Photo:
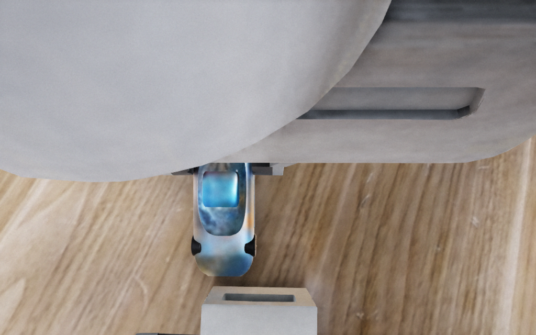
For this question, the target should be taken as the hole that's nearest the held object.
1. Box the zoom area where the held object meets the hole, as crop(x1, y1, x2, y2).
crop(70, 95, 310, 335)
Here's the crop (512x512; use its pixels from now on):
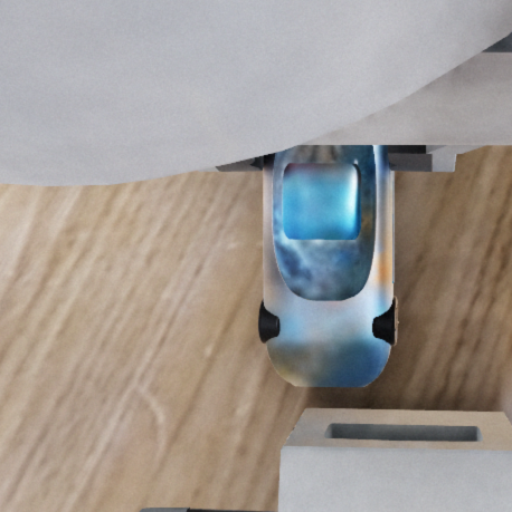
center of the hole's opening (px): (403,432)
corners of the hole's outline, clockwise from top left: (329,423), (478,426), (485,442), (322,439)
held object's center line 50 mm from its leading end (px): (329,174)
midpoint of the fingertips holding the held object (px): (330,141)
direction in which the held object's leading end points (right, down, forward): [0.00, 1.00, 0.01]
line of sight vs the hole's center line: 76 degrees
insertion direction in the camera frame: [-0.03, 0.99, -0.11]
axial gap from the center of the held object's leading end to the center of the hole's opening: 5.8 mm
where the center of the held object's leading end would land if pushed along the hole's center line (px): (328,411)
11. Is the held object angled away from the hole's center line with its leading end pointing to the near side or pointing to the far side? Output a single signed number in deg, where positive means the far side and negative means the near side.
7
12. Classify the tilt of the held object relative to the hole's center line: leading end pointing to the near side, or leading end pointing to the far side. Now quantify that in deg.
far side, 7 degrees
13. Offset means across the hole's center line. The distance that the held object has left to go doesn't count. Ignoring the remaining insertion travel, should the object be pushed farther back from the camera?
No.
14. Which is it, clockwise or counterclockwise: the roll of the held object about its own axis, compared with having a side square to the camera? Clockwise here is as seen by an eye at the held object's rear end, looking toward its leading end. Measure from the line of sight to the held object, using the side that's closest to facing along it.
clockwise
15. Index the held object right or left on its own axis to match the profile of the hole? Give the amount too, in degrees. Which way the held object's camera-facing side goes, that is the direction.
right, 3 degrees
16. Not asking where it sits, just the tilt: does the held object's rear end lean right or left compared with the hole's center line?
left
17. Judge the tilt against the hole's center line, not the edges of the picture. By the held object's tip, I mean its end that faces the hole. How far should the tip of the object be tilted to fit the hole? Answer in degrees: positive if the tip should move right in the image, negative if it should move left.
-2°
